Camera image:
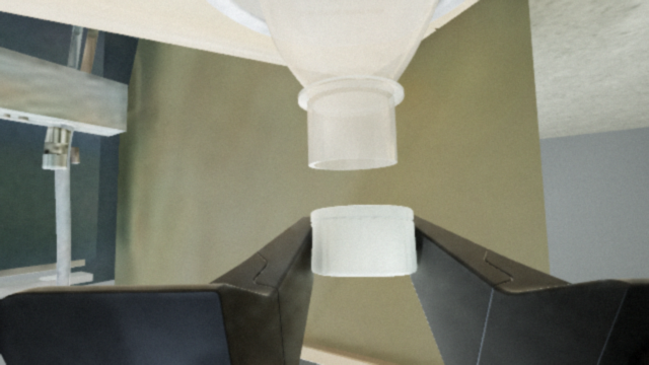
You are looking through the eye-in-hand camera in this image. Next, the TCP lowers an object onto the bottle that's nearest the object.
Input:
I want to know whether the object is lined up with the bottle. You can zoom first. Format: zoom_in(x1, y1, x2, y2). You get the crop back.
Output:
zoom_in(320, 120, 490, 290)
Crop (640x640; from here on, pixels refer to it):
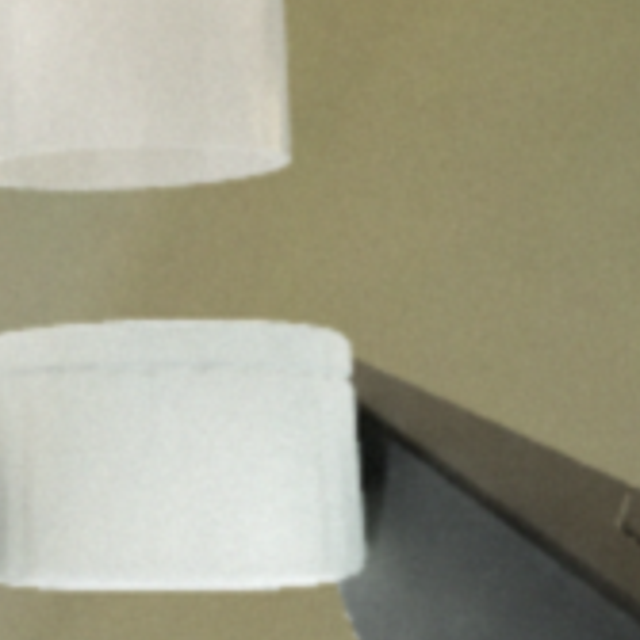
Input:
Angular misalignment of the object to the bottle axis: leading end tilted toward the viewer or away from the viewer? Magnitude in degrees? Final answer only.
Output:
Away, 8°
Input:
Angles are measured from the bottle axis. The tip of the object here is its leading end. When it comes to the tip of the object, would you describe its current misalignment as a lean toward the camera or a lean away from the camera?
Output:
Away
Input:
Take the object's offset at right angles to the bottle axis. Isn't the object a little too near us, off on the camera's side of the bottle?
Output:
No
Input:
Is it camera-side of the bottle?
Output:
No.
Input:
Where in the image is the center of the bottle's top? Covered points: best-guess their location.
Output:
[120, 170]
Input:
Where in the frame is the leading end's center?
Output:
[153, 345]
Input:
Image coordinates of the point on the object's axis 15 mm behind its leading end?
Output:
[160, 524]
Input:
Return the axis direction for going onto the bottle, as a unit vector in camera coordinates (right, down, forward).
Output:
[-0.02, -1.00, 0.08]
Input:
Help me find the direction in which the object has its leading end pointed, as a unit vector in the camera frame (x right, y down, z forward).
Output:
[-0.01, -0.98, 0.21]
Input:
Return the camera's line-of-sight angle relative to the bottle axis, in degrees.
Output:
82°
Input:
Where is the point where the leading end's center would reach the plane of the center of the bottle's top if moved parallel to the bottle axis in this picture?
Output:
[148, 191]
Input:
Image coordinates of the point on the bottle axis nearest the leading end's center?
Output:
[126, 349]
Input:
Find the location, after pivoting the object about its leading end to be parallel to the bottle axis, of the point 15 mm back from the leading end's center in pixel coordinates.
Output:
[158, 522]
